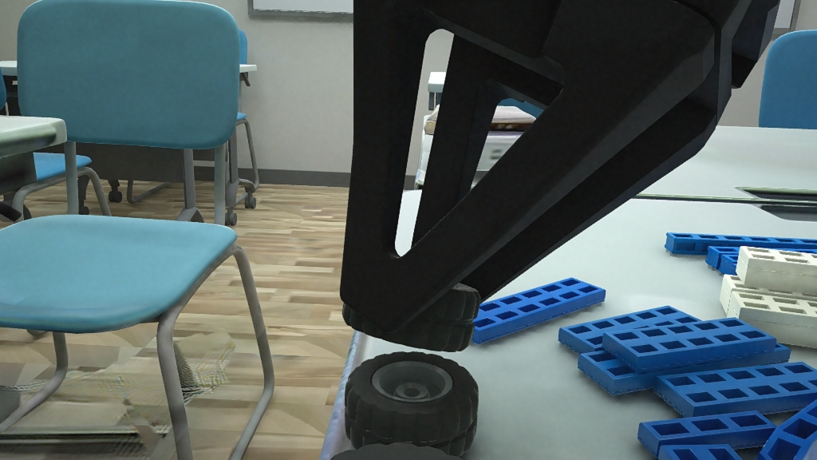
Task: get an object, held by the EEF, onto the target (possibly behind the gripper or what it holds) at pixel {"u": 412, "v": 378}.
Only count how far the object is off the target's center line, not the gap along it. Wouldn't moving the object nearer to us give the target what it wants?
Yes
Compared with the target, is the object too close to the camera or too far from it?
Too far
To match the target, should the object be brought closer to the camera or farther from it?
Closer
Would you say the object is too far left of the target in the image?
Yes
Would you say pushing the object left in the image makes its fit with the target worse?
Yes
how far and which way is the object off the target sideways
2 mm left
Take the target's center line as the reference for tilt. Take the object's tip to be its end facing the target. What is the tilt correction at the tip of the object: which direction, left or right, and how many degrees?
Right, 10°
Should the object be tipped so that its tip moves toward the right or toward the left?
Its tip should move toward the right.
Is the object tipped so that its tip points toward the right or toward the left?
Its tip points toward the left.
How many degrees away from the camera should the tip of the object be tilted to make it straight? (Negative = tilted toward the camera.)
15°
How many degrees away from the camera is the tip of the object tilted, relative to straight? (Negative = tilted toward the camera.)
-15°
